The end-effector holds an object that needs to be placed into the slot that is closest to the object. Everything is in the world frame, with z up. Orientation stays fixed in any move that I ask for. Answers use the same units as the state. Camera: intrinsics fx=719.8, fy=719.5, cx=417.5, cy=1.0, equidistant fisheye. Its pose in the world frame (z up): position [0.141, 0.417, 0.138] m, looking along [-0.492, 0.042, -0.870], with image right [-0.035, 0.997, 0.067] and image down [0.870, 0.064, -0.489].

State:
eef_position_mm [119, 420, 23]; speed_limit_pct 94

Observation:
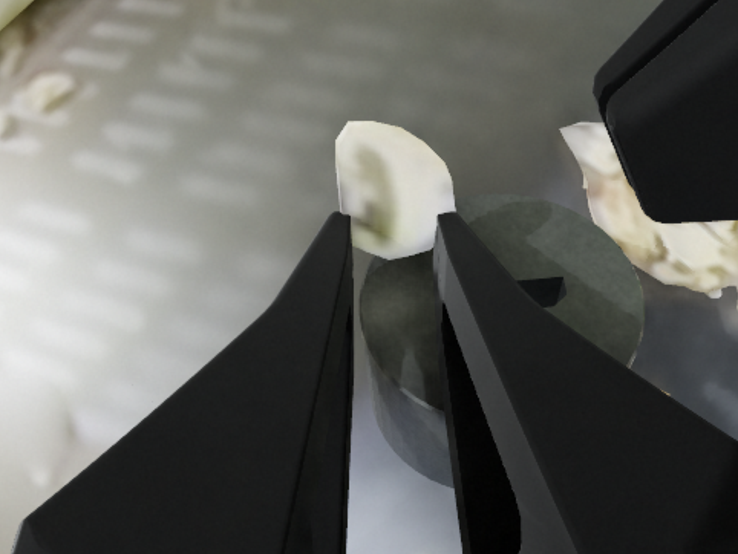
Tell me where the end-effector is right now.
[119, 420, 23]
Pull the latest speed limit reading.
94%
